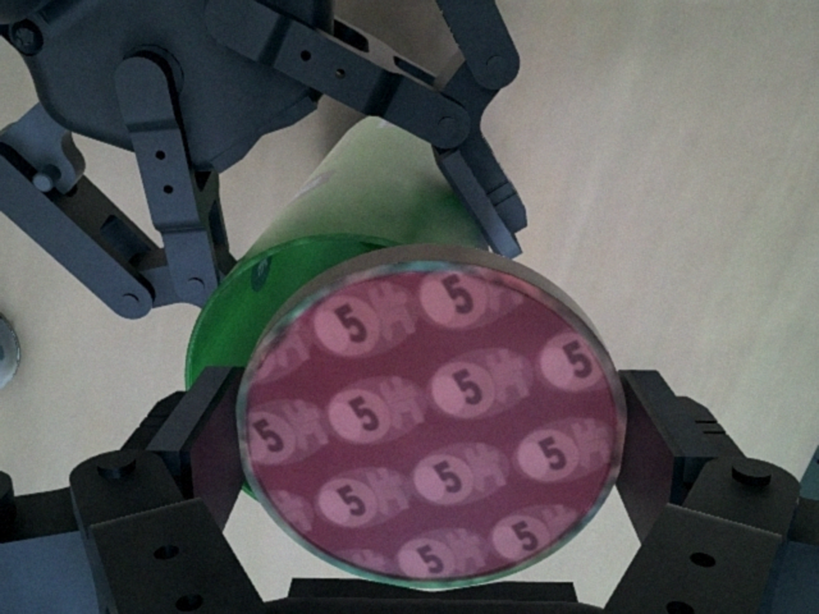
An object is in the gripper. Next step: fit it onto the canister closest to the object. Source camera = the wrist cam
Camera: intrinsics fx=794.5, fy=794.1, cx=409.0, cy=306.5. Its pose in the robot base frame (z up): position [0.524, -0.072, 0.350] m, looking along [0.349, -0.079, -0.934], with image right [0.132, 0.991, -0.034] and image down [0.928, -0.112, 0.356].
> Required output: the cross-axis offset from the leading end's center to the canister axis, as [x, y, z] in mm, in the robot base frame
[-2.2, -16.6, 0.0]
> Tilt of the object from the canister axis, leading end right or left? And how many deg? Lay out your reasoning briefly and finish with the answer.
Leading end at [429, 417]
10 mm back along its center line: [429, 448]
If it were straight, that would be at [429, 445]
The difference has a component of 0.8 px right
At about 5.61 px/mm, that's 0.8 / 5.61 = 0.1 mm
Its back end leans asin(0.1 / 10) = 1° that way, so its leading end points left
So: left, 1 degree
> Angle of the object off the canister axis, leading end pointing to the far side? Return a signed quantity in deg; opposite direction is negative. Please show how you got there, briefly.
If it were straight, the object would be seen about 29° from end-on
It's seen about 33° from end-on
Its back end leans 33 - 29 = 4° to the far side, so its leading end points to the near side
So: -4
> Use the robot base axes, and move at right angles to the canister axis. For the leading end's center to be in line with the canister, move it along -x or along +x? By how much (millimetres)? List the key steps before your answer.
Move right ≈ -16.6 mm, along [0.25, 0.97, 0.00]
Move to the far side ≈ 2.1 mm, along [0.97, -0.25, 0.00]
x: -16.6 × 0.25 + 2.1 × 0.97 = -2.1 mm
So: -x, 2.1 mm
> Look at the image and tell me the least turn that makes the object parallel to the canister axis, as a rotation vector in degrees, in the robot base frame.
[0, -4, 0]
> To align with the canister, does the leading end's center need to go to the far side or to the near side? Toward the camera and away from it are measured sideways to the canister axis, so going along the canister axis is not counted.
far side
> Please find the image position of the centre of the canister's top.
[347, 394]
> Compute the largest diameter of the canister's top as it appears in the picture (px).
332 px
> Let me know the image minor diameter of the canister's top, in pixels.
293 px
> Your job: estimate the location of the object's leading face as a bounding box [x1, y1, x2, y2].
[243, 243, 617, 560]
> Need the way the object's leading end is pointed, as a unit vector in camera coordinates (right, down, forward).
[0.03, -0.43, 0.90]
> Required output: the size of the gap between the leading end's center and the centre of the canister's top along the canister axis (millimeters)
9.2 mm
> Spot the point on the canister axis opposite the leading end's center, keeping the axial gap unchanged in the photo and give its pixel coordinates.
[342, 416]
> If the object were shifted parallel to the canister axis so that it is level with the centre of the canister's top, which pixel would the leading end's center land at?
[430, 395]
